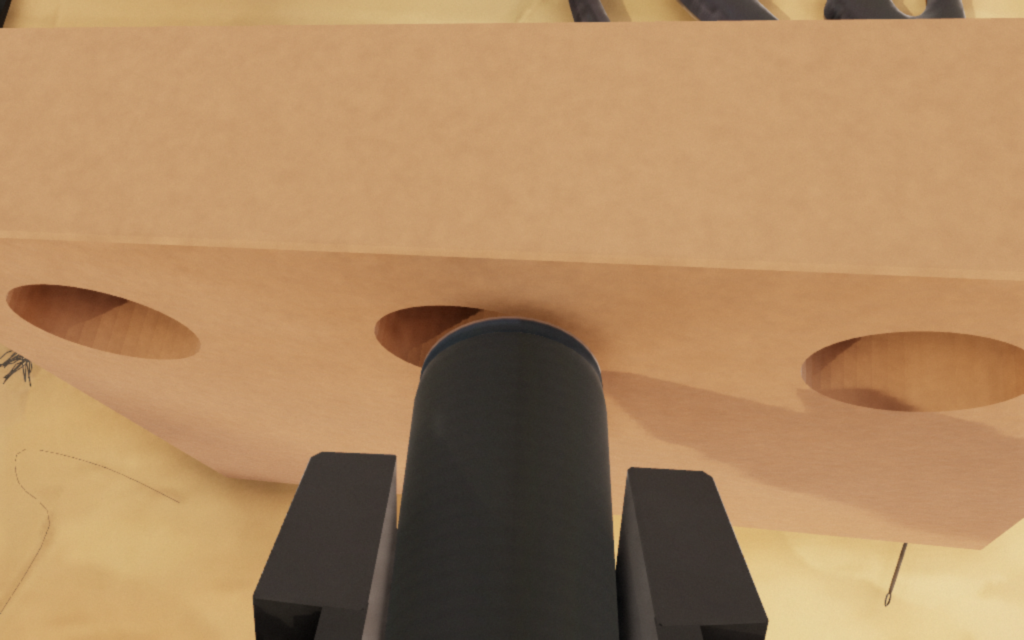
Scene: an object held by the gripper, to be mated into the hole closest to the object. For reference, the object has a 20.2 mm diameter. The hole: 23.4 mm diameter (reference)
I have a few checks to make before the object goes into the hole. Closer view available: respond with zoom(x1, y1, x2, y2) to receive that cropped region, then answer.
zoom(150, 10, 780, 640)
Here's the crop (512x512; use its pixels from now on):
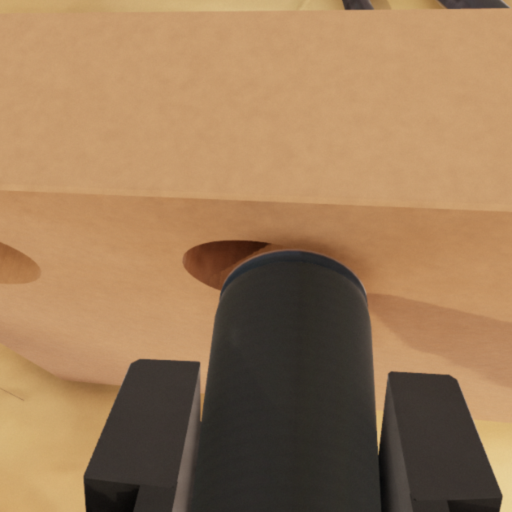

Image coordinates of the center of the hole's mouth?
(264, 274)

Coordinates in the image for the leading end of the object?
(293, 301)

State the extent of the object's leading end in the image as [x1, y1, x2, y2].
[219, 248, 366, 347]

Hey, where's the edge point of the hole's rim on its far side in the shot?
(261, 301)

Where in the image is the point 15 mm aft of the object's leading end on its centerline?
(289, 394)

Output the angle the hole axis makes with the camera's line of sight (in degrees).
70

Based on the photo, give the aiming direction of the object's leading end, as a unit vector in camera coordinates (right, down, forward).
[0.03, -0.70, 0.72]

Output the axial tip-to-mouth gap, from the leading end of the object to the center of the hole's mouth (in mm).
5.1

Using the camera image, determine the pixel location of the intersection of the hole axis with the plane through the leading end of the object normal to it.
(258, 308)

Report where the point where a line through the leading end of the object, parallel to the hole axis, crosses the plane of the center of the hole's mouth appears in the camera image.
(298, 266)

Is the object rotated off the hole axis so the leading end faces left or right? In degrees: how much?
4 deg left

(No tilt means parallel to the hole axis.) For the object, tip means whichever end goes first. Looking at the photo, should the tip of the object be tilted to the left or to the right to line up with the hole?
To the right.

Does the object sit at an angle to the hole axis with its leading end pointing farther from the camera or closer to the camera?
Farther

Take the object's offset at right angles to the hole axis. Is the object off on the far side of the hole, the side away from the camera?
No

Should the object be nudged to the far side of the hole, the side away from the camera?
Yes

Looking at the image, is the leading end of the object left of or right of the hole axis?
Right

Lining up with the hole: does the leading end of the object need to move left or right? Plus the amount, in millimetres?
4.5 mm left
